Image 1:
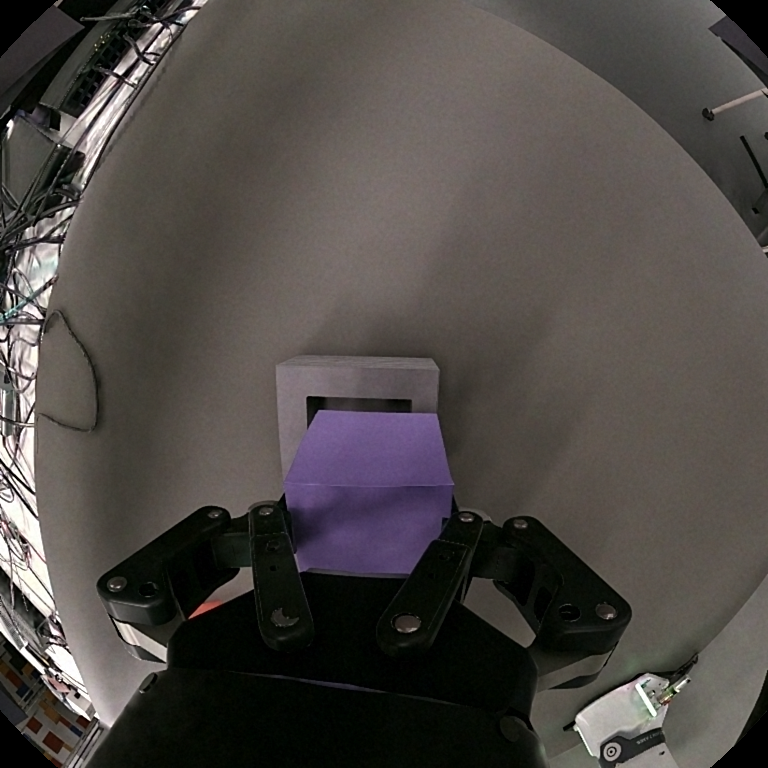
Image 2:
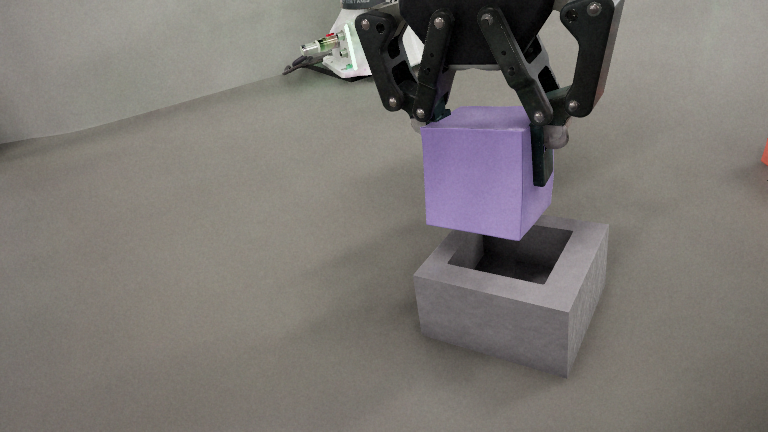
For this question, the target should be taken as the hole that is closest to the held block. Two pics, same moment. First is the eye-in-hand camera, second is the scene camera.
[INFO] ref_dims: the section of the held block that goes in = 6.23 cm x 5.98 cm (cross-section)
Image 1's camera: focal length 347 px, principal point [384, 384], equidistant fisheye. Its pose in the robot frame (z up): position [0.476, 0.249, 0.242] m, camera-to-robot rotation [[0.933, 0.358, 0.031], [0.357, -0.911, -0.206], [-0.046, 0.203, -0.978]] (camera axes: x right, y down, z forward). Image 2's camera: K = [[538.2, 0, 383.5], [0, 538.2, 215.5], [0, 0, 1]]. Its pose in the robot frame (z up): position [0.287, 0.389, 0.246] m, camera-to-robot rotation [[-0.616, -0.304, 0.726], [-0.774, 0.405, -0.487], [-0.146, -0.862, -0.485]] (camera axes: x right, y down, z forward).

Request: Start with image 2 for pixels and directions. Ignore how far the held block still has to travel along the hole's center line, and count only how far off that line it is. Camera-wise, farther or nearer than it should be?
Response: Farther
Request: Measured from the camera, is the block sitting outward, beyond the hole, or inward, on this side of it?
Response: Outward
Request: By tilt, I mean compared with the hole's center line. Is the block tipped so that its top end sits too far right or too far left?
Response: right
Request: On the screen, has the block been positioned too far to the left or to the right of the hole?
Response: It has been positioned too far to the left.
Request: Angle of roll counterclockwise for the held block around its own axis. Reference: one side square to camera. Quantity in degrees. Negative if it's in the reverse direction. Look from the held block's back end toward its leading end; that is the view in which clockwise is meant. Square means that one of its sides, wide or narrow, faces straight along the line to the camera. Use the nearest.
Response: -22
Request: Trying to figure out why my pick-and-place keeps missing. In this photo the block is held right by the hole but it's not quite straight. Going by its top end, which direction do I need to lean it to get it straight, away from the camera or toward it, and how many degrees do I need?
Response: Toward the camera, 7°
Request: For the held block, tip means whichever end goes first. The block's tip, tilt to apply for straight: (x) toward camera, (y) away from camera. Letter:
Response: y
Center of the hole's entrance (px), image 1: [358, 446]
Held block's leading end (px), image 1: [377, 461]
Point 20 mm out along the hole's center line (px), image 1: [354, 460]
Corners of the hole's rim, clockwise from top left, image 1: [305, 395], [415, 399], [410, 493], [310, 488]
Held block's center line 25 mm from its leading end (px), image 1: [374, 489]
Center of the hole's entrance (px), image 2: [510, 247]
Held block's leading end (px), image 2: [489, 214]
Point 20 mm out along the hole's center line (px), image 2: [509, 220]
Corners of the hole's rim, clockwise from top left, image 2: [482, 216], [573, 231], [544, 285], [444, 263]
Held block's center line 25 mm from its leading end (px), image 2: [488, 177]
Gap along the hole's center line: 23 mm
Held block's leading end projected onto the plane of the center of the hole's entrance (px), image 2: [490, 244]
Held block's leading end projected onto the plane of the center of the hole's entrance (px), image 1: [380, 445]
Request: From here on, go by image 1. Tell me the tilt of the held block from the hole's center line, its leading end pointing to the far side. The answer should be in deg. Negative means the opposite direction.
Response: -7
